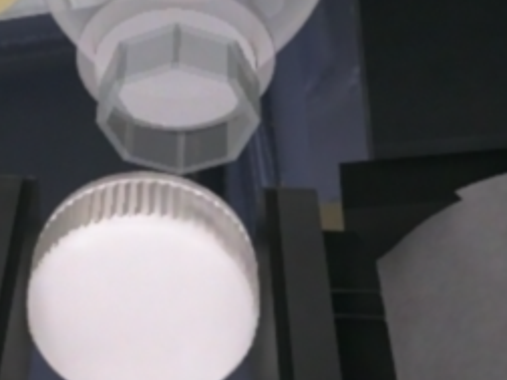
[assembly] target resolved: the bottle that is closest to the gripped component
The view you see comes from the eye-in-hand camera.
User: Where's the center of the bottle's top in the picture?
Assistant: (178, 120)
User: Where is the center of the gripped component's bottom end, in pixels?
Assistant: (144, 266)
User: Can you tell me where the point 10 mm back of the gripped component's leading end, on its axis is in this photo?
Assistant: (141, 309)
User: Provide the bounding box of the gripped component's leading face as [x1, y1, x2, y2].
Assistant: [35, 170, 254, 354]
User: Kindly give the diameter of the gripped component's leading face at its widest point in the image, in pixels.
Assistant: 220 px
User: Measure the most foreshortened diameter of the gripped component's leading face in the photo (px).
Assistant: 184 px
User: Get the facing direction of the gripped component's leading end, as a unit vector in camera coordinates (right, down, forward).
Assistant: [0.06, -0.51, 0.86]
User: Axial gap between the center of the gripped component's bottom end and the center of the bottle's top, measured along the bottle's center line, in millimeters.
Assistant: 29 mm
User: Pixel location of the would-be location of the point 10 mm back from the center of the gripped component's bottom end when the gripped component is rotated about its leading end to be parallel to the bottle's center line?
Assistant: (141, 329)
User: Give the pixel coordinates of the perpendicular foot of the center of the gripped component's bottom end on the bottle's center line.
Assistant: (171, 276)
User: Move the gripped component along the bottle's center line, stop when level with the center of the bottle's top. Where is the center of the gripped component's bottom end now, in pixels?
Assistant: (154, 111)
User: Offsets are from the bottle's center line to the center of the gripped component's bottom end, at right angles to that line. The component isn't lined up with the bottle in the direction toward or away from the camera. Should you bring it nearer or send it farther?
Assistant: Farther
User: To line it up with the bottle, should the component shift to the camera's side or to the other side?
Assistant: the other side
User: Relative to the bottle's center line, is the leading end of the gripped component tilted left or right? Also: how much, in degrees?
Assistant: 0°
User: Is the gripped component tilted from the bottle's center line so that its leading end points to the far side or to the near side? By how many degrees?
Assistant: Far side, 21°
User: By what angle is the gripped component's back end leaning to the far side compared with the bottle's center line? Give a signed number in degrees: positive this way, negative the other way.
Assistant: -21
